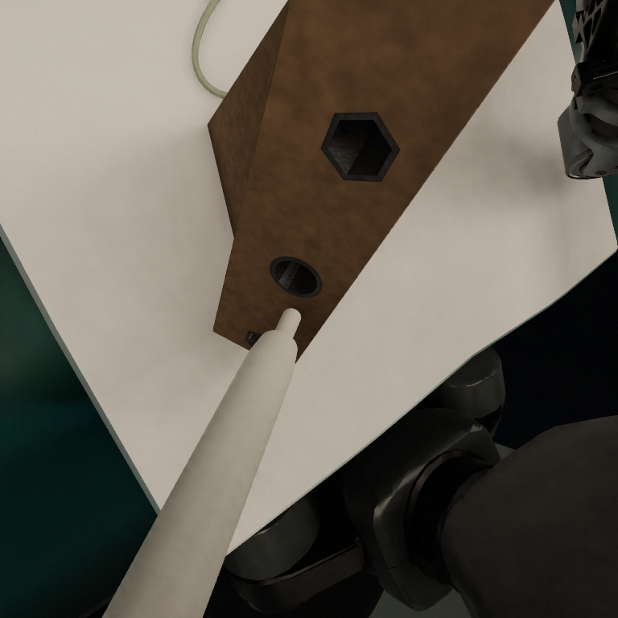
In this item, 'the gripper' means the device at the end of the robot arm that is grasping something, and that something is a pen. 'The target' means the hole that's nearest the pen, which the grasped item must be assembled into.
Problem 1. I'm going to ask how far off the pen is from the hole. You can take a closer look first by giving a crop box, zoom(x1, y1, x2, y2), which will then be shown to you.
zoom(180, 230, 410, 460)
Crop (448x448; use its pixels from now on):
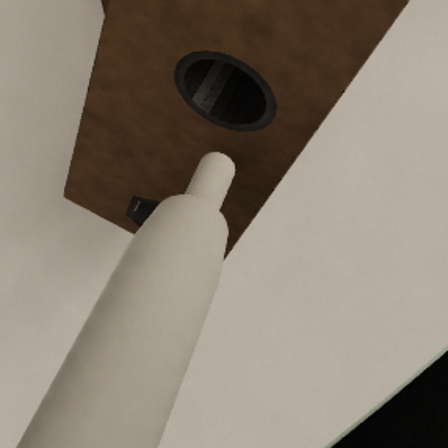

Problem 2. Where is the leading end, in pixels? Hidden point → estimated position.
(217, 167)

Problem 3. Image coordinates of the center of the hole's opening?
(224, 93)

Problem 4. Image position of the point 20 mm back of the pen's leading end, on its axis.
(176, 255)

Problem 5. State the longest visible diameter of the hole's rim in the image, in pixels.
90

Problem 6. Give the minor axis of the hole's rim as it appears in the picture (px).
55

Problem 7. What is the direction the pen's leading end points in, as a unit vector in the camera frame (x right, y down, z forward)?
[0.22, -0.53, 0.82]

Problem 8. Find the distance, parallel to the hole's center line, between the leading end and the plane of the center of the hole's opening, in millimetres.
16.0 mm

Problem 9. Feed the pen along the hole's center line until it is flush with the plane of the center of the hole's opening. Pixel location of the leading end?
(258, 91)

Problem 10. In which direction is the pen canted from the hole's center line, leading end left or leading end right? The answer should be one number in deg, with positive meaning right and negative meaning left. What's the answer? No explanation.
-1

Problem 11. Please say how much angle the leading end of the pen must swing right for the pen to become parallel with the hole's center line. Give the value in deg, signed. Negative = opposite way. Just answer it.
+1

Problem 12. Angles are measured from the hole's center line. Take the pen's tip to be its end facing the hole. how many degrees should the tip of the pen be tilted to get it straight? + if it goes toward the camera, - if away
+21°

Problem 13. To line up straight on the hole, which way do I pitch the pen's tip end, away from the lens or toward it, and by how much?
Toward the lens, 21°

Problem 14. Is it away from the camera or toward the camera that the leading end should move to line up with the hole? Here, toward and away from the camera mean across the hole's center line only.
Away

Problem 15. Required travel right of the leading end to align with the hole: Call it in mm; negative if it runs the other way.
-4.5
